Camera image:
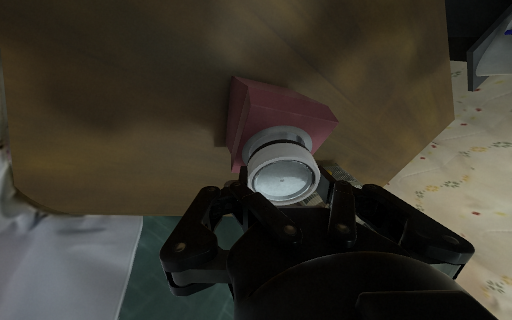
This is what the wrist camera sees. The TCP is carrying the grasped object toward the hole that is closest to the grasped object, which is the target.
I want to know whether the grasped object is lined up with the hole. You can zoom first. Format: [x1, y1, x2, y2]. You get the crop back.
[220, 90, 340, 210]
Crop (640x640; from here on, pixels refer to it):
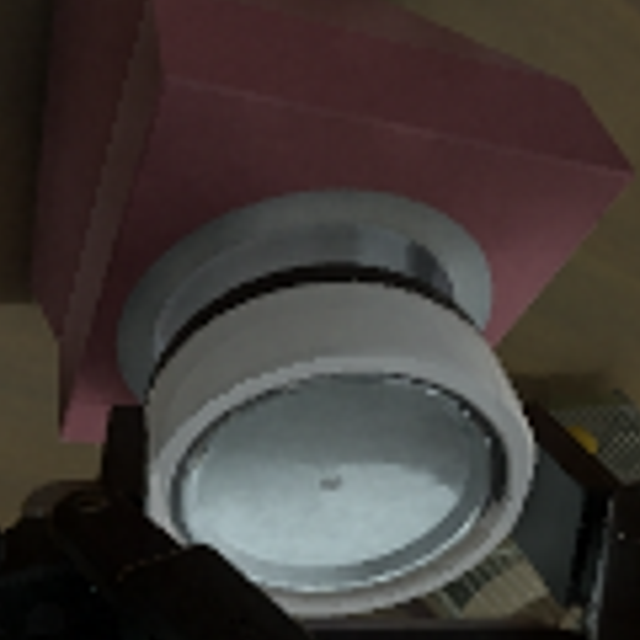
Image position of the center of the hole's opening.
(303,339)
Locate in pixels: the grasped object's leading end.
(316,405)
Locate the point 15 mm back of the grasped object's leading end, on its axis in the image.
(327,457)
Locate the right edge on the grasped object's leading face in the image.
(489,367)
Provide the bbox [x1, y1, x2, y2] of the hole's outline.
[152, 222, 455, 428]
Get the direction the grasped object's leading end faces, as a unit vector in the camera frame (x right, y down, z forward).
[-0.03, -0.64, 0.77]
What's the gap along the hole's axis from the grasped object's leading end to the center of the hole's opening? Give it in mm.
29.1 mm
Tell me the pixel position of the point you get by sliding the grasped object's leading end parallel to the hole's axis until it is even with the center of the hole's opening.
(292,303)
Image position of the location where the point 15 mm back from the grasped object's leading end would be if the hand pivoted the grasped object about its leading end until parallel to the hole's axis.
(330,466)
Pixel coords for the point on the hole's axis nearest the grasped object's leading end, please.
(327,438)
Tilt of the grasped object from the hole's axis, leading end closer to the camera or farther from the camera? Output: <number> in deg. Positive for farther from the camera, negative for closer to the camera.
11
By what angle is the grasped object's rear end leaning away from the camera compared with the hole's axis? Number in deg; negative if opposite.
-11
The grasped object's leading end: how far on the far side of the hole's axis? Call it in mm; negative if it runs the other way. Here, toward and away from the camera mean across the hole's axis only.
-13.2
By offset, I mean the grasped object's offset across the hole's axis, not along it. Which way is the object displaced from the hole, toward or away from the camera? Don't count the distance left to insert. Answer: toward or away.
toward
